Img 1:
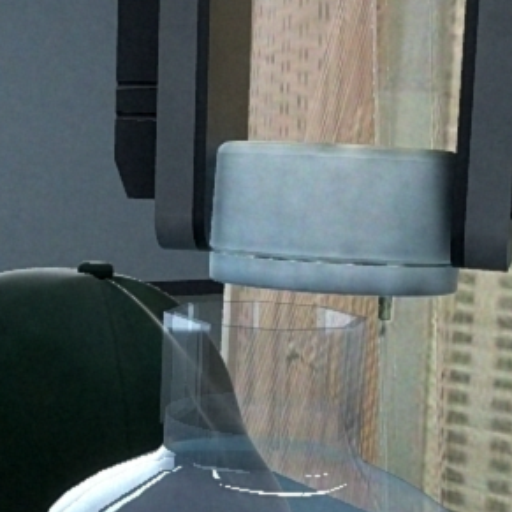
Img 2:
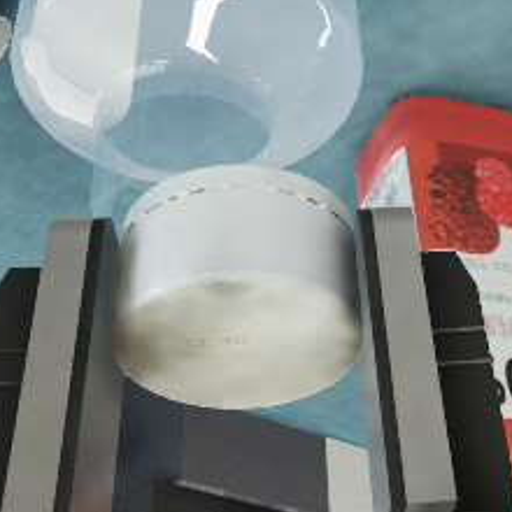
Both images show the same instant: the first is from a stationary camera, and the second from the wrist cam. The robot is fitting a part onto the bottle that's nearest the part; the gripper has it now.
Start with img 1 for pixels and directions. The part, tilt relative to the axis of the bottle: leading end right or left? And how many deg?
0 degrees
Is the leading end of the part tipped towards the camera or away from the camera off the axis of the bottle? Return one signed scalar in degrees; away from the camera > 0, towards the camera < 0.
-3
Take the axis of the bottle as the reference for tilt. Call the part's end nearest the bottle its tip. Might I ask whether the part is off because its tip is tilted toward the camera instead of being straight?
Yes
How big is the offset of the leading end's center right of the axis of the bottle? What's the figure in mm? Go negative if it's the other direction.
+8
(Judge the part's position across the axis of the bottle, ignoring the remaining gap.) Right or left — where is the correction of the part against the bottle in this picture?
Left
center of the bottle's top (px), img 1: (267, 314)
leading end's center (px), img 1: (332, 284)
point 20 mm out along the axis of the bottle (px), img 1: (273, 159)
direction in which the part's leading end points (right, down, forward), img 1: [-0.05, 1.00, 0.00]
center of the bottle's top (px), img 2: (183, 221)
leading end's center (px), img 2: (239, 237)
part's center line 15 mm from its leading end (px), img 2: (238, 335)
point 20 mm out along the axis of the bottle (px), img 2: (176, 353)
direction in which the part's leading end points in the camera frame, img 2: [-0.06, -0.72, 0.69]
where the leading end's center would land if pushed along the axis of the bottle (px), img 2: (239, 212)
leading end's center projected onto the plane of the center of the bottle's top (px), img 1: (330, 317)
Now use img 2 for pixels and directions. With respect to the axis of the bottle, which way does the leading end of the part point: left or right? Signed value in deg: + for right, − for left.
0
